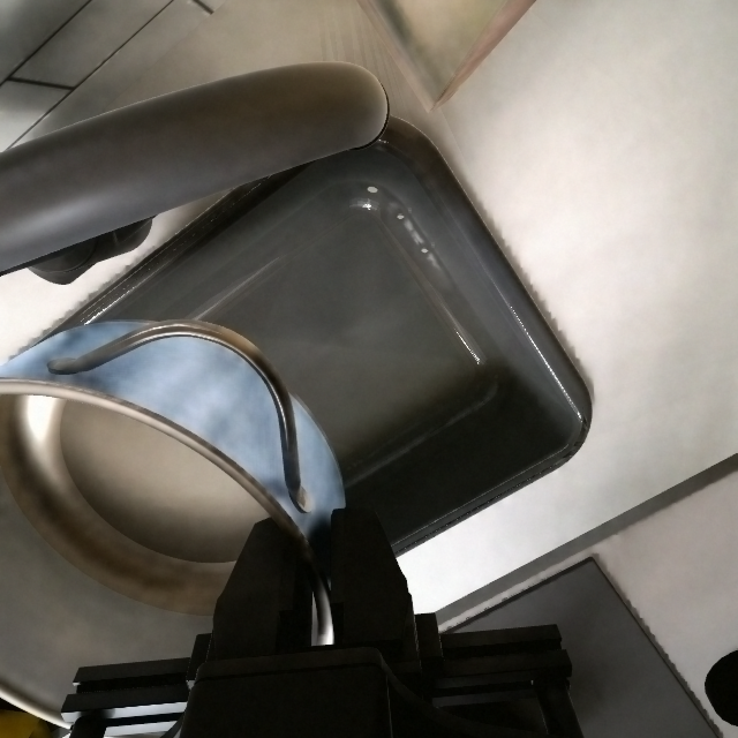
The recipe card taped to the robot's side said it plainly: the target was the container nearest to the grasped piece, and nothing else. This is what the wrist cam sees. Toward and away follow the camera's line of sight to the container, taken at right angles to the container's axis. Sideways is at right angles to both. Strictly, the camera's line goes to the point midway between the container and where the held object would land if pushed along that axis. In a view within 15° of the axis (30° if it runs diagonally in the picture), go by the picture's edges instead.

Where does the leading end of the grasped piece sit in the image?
(180, 468)
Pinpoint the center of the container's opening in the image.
(277, 425)
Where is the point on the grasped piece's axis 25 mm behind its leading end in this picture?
(144, 521)
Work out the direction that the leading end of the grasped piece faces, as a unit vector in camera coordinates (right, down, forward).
[0.15, -0.46, 0.88]
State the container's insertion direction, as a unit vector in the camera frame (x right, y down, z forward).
[0.04, -0.34, 0.94]
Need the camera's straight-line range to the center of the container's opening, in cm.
27.7 cm
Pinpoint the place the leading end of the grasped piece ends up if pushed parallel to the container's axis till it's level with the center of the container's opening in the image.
(238, 382)
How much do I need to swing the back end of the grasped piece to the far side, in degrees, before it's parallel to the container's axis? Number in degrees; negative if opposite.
-10
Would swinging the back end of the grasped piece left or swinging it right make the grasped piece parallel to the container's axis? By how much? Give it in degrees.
1 deg right
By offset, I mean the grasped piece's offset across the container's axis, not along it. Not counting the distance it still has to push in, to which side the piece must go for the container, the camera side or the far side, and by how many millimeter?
To the far side, 10.1 mm.
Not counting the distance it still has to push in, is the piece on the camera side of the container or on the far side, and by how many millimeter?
On the camera side, 10.1 mm.
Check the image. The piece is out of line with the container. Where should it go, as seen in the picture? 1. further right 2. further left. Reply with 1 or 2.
1
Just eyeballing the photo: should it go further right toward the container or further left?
It should go further right.
